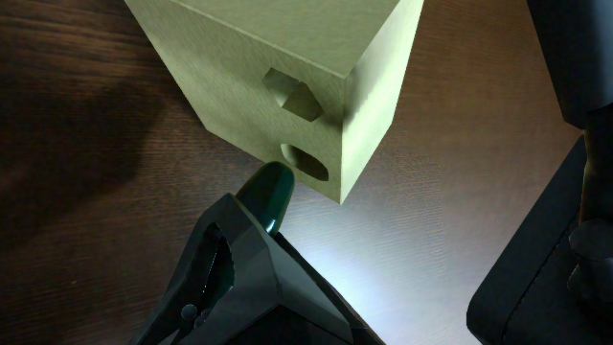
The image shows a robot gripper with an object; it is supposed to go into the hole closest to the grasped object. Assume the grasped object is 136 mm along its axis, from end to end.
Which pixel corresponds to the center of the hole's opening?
(304, 163)

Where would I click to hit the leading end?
(283, 165)

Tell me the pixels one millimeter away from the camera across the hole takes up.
0.9

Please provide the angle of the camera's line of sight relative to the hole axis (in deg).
71 degrees

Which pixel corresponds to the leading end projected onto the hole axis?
(300, 169)

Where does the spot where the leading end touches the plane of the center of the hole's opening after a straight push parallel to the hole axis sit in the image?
(287, 159)

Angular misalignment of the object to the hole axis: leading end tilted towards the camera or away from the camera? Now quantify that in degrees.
away, 5 degrees

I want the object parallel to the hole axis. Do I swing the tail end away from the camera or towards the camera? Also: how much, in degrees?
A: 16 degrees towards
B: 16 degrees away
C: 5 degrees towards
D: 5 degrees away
D

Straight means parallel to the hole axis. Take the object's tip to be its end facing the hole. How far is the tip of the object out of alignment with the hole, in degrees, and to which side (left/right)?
5 degrees, left

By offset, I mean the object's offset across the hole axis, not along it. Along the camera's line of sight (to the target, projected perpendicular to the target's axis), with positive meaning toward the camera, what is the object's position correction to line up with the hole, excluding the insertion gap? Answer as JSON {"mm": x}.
{"mm": 8.3}
